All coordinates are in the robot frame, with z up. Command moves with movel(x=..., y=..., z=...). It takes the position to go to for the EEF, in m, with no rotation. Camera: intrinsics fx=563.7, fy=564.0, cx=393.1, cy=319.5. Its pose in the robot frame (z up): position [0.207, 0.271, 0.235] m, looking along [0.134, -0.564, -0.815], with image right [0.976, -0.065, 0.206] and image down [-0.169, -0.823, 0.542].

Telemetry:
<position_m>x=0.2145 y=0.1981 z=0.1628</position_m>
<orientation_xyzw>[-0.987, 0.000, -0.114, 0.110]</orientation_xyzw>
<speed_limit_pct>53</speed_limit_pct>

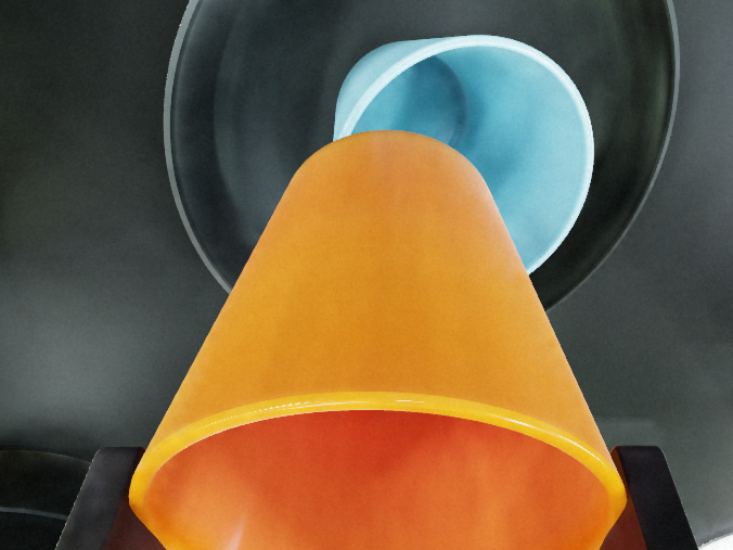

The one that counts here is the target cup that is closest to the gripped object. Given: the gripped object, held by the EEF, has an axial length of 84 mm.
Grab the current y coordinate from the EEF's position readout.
0.1981

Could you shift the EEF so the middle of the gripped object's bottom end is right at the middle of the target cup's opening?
movel(x=0.2399, y=0.1996, z=0.1510)

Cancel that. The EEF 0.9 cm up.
movel(x=0.2145, y=0.1981, z=0.1718)
